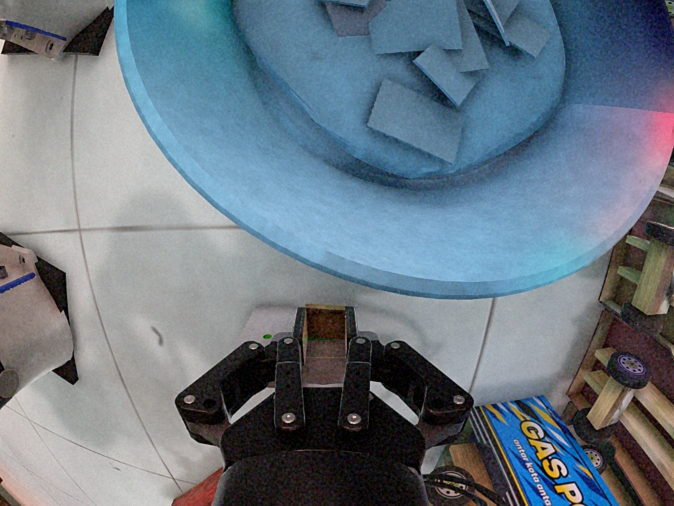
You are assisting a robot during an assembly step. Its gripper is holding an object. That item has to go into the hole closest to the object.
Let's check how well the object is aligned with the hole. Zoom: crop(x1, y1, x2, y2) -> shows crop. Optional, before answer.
crop(260, 280, 360, 380)
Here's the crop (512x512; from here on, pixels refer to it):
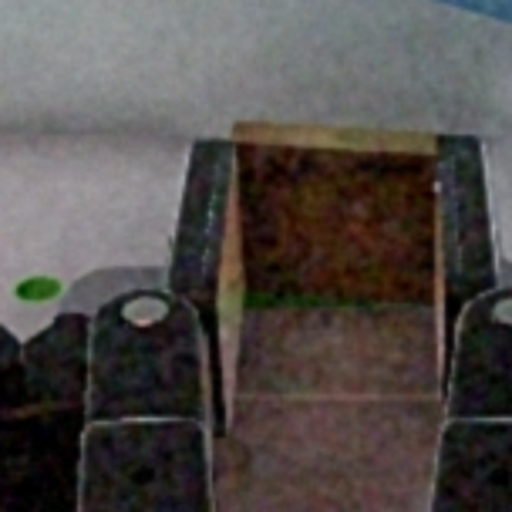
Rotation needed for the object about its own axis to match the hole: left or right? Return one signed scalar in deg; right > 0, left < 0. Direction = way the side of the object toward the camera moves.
6
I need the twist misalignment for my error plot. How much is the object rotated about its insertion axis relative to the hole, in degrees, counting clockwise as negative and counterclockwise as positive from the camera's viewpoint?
-6°
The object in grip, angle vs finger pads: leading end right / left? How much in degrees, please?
0°
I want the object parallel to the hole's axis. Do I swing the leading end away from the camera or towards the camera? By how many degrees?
Towards, 4°
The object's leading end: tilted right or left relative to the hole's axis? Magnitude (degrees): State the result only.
Left, 1°
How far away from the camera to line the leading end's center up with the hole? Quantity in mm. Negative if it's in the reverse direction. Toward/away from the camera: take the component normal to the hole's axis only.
0.0
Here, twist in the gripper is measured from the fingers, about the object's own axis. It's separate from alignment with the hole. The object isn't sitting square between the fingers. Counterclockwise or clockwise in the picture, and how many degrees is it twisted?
Clockwise, 7°
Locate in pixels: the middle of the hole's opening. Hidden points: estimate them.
[344, 293]
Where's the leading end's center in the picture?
[341, 287]
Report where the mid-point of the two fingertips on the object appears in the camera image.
[337, 196]
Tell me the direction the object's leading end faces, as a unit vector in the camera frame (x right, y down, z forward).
[0.00, 0.93, 0.36]
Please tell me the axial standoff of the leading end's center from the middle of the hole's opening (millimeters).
1.1 mm
